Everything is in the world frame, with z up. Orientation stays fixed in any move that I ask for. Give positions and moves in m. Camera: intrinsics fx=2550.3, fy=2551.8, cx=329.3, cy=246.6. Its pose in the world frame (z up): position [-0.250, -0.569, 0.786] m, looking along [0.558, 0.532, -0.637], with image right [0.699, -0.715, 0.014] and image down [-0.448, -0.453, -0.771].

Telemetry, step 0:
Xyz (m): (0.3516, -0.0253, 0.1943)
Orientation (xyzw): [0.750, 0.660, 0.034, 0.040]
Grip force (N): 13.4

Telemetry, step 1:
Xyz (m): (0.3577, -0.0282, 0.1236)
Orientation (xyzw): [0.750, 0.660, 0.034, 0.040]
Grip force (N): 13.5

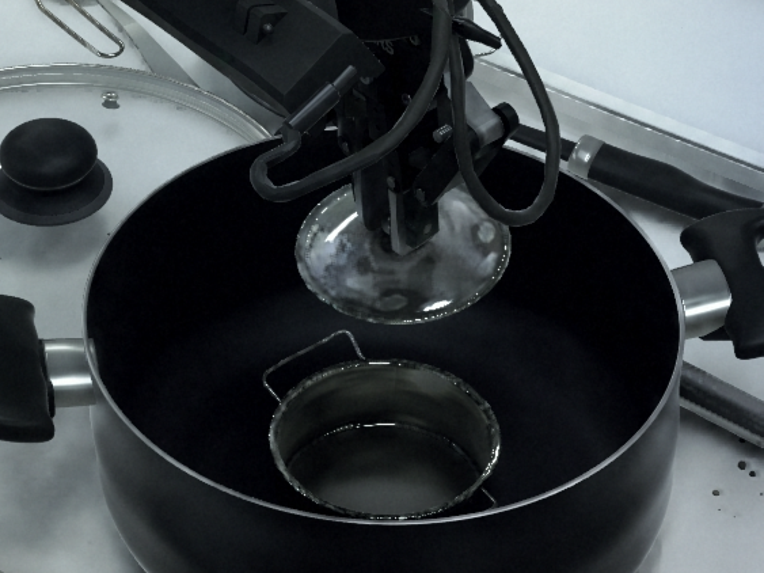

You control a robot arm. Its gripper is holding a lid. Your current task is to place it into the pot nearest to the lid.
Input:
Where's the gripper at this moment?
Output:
(0.3577, -0.0282, 0.1236)
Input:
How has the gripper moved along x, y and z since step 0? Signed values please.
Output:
(0.0061, -0.0029, -0.0707)
